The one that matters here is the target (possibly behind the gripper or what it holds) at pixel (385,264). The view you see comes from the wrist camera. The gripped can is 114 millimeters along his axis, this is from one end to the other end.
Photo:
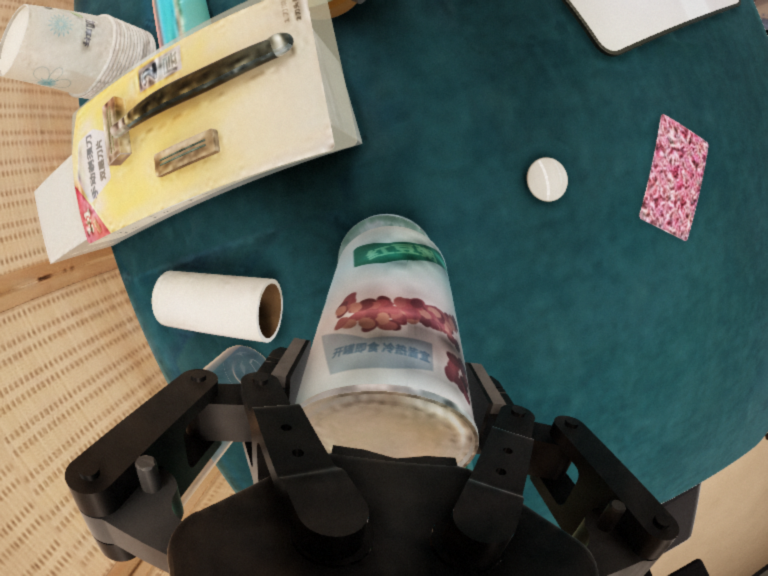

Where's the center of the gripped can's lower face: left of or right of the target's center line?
right
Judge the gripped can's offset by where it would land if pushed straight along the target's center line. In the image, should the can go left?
Yes
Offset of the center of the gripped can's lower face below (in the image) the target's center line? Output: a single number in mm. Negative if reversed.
0.9
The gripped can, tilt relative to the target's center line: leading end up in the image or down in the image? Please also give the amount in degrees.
up, 16 deg
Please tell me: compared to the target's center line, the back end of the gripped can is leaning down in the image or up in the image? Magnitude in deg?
down, 16 deg
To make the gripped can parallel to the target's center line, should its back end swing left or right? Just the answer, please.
left
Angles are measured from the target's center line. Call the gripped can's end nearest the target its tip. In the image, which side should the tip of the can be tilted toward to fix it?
Right
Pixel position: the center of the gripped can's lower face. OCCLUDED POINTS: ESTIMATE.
[391, 277]
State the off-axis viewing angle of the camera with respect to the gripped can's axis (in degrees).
31 deg
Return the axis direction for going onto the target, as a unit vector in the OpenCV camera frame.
[0.12, -0.28, 0.95]
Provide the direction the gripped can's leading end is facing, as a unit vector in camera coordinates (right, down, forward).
[0.04, -0.54, 0.84]
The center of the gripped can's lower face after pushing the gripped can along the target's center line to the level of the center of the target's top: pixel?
[396, 266]
